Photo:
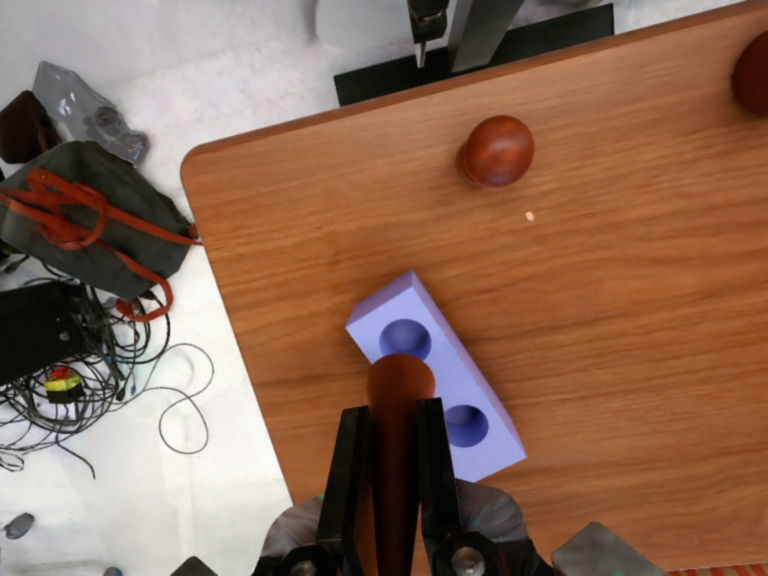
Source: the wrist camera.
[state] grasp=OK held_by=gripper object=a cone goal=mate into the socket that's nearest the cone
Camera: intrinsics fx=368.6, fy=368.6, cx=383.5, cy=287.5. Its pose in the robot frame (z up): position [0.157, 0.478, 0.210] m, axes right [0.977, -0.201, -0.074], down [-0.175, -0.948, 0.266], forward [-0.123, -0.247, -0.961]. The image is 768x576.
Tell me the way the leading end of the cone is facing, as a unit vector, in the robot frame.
[-0.01, 0.02, -1.00]
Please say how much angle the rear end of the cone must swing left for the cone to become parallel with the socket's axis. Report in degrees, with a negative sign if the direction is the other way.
0.8
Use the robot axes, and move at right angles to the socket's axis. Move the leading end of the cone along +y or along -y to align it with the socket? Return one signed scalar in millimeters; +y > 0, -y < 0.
-9.1
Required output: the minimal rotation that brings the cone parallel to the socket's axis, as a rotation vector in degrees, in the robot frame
[-1, -1, 0]
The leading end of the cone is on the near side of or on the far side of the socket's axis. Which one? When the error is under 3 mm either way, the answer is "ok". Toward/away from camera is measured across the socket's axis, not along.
Near side
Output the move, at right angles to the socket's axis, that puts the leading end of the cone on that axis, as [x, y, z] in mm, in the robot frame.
[-0.9, -9.1, 0.0]
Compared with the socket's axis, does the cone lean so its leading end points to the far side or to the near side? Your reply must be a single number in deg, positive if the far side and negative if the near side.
-0.9
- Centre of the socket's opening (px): x=405, y=343
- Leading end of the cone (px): x=399, y=385
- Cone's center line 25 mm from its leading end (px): x=398, y=432
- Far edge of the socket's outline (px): x=403, y=367
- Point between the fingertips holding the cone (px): x=397, y=429
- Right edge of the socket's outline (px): x=431, y=345
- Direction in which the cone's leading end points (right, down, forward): [0.06, -0.28, 0.96]
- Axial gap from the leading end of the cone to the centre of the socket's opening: 56.6 mm
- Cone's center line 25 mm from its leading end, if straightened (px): x=397, y=430
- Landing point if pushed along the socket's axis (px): x=403, y=326
